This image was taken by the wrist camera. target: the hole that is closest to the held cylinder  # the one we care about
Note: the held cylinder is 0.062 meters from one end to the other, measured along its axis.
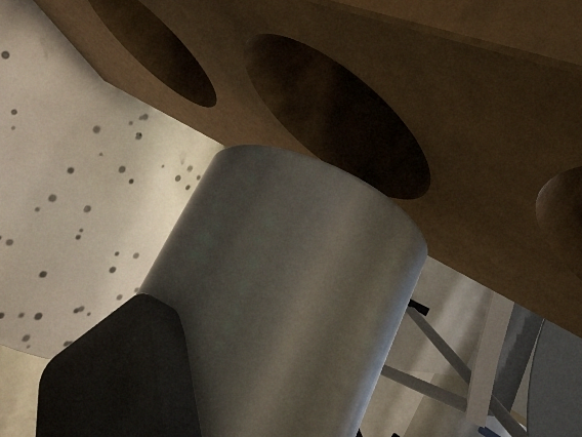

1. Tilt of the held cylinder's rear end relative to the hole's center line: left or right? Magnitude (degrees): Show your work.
Leading end at (318, 207)
30 mm back along its center line: (248, 361)
If it were straight, that would be at (214, 339)
The difference has a component of 38.9 px right
At about 5.89 px/mm, that's 38.9 / 5.89 = 6.6 mm
Its rear end leans asin(6.6 / 30) = 13° that way, so its leading end points left
Answer: Right, 13°
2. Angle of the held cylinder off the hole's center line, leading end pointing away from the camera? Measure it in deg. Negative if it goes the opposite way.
6
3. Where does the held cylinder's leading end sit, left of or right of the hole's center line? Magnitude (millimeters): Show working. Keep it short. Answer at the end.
Leading end at (318, 207), hole at (331, 123)
Gap along the axis ≈ 14.9 mm
Pushed straight in, it lands at (365, 149)
Its miss has a component of 42.2 px right
Scale that way ≈ 5.2 px/mm
Offset = 42.2 / 5.2 = 8.1 mm
Answer: Right, 8.1 mm
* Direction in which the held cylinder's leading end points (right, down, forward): [0.41, -0.85, 0.34]
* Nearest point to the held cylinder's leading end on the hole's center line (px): (284, 181)
